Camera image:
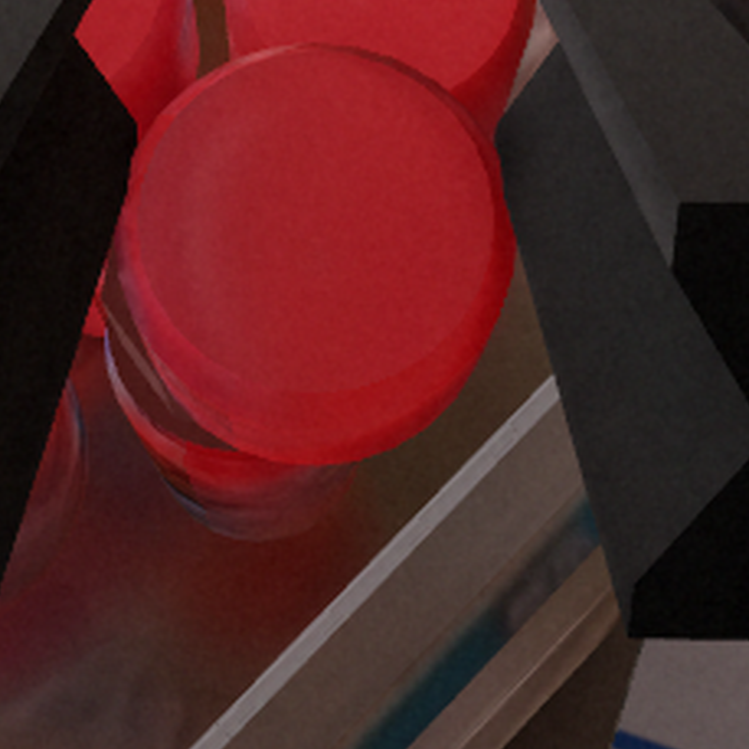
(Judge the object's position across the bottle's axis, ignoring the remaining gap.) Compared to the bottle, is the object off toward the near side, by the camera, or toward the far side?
Toward the near side, 5.0 mm.
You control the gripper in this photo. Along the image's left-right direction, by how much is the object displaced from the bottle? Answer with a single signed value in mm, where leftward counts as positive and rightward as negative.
-6.7 mm
